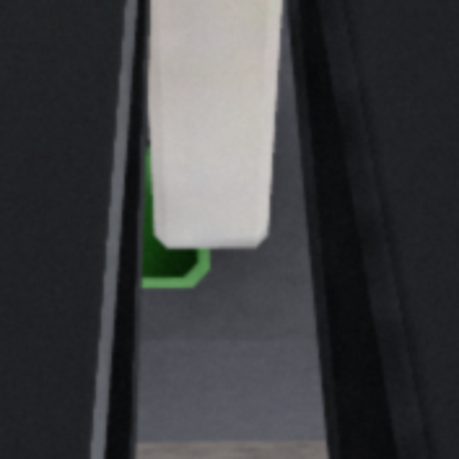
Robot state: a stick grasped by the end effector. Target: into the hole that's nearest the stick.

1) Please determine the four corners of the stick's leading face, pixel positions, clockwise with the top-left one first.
(154, 153), (264, 152), (267, 247), (154, 247)
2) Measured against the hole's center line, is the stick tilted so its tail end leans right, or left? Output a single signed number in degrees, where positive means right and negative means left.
0
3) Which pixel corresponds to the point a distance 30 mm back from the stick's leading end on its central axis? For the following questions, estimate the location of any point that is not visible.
(211, 52)
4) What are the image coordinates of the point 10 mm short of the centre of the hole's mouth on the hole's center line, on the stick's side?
(126, 175)
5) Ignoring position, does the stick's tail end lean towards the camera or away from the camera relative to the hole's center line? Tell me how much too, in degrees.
away, 1 deg
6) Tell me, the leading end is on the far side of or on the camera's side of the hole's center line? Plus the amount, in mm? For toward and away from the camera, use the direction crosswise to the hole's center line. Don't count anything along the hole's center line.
camera's side, 2.9 mm
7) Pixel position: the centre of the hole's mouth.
(128, 216)
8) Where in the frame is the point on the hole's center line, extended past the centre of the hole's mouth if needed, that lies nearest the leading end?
(125, 166)
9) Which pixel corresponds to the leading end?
(210, 199)
